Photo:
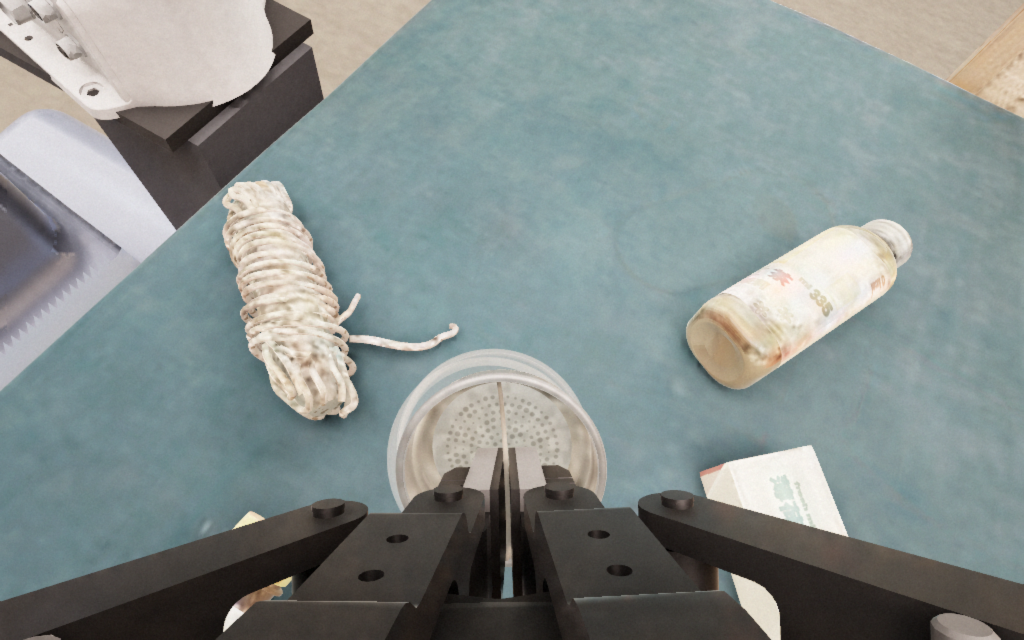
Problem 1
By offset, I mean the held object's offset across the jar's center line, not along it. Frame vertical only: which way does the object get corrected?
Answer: Toward the top
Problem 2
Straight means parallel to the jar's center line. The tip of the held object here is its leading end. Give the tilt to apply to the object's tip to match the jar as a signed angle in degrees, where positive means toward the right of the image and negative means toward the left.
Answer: -6°
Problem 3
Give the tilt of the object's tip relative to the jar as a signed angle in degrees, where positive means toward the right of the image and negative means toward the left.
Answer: +6°
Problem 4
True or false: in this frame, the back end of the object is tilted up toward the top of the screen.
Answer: False
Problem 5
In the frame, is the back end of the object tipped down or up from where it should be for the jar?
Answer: down
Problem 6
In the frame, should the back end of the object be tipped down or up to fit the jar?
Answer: up
